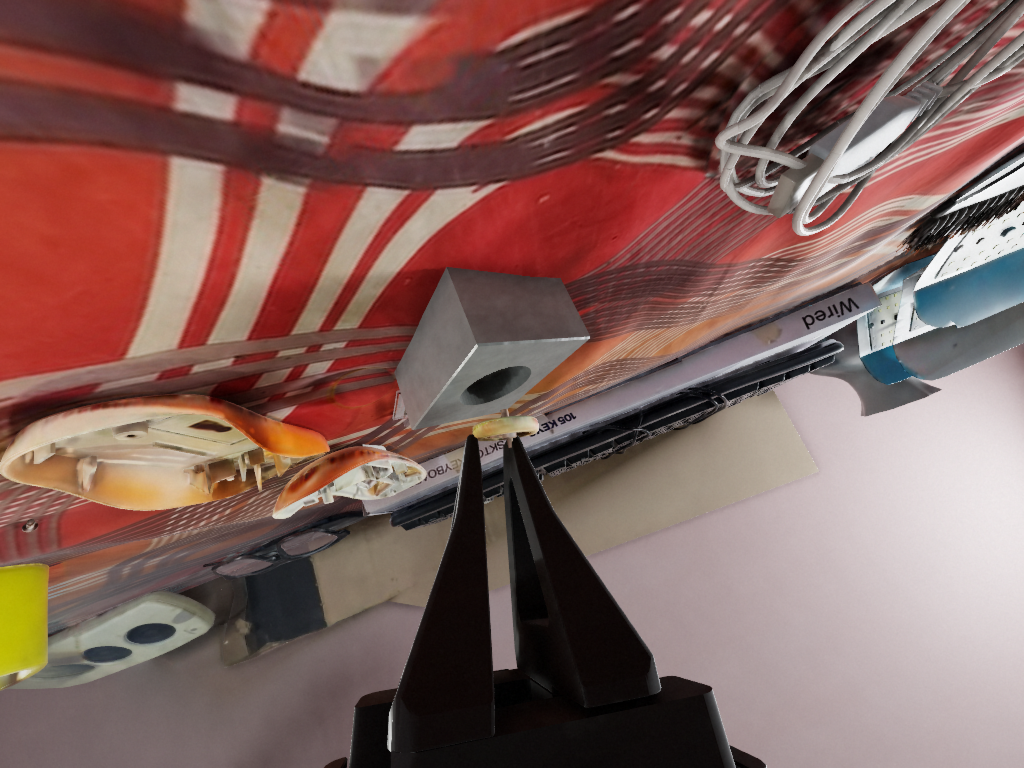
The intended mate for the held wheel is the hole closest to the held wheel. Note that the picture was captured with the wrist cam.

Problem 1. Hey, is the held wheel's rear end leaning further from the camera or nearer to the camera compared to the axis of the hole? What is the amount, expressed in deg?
further, 4 degrees
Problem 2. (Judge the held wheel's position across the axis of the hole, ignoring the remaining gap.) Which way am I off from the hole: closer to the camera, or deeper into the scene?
Deeper into the scene.
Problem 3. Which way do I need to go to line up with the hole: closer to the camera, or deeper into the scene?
Closer to the camera.
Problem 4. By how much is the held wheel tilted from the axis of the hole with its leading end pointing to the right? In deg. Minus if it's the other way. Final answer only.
15
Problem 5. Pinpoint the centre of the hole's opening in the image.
(495, 387)
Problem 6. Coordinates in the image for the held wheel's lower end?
(504, 409)
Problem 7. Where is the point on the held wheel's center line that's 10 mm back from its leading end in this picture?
(507, 436)
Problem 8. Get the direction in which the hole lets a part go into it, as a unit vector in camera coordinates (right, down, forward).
[-0.36, -0.88, 0.31]
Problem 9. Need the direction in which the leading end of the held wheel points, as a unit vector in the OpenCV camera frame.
[-0.12, -0.96, 0.24]
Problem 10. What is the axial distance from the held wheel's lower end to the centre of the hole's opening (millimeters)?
7 mm
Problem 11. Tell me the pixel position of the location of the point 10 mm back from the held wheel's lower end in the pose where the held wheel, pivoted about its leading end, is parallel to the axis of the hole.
(514, 434)
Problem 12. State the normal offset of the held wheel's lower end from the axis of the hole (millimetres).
9 mm
